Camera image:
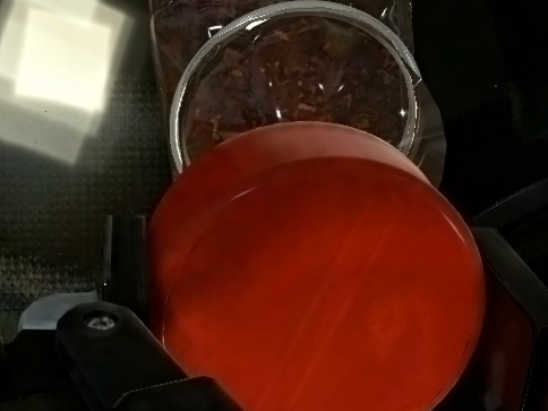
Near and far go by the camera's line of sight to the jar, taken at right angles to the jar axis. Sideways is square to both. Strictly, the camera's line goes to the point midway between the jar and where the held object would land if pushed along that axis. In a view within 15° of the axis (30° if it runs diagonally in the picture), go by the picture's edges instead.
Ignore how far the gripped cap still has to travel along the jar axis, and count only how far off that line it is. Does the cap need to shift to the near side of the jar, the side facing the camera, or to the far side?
near
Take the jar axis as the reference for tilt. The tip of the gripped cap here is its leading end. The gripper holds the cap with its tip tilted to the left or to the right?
The tip is tilted to the left.
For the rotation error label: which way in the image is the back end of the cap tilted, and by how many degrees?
Right, 4.7°
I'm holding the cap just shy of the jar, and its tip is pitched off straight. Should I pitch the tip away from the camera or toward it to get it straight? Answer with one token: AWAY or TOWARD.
TOWARD
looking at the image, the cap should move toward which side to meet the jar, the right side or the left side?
the right side
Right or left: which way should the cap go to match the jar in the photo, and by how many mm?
Right, 9.8 mm
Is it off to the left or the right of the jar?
left
